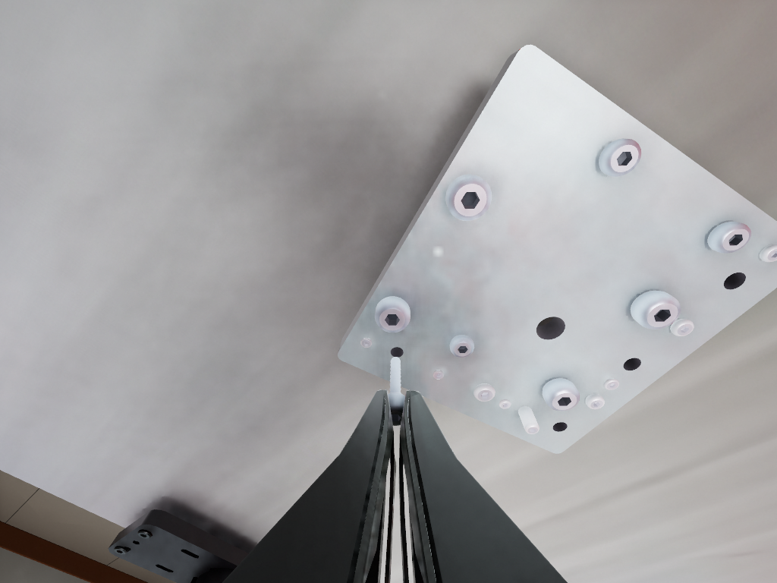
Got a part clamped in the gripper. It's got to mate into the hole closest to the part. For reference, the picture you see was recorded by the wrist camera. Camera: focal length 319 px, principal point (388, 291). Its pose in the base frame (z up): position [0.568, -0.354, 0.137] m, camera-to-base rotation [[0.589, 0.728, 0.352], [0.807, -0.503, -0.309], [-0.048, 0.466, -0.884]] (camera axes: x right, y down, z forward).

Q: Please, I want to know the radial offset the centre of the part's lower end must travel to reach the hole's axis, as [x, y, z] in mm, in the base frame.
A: [1.9, -0.9, 0.0]

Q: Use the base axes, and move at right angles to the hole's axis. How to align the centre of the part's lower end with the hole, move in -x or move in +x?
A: +x

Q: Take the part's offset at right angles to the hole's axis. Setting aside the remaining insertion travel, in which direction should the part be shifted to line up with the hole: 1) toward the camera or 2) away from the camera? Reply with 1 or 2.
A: 2

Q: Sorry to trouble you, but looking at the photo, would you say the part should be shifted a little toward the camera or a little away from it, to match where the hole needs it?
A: away

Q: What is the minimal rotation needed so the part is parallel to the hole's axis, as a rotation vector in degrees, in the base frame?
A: [1, -1, 0]

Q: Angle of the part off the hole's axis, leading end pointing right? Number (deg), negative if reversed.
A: -1

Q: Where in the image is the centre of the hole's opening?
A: (396, 352)

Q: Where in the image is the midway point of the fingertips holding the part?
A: (395, 408)

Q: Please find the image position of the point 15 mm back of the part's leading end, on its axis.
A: (395, 390)

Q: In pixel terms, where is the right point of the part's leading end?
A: (400, 360)

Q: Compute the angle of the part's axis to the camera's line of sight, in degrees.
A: 40

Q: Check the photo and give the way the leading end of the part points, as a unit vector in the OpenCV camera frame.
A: [0.03, -0.47, 0.88]

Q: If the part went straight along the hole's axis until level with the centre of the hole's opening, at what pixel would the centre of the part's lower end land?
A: (396, 347)

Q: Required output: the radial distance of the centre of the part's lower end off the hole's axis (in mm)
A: 2.1
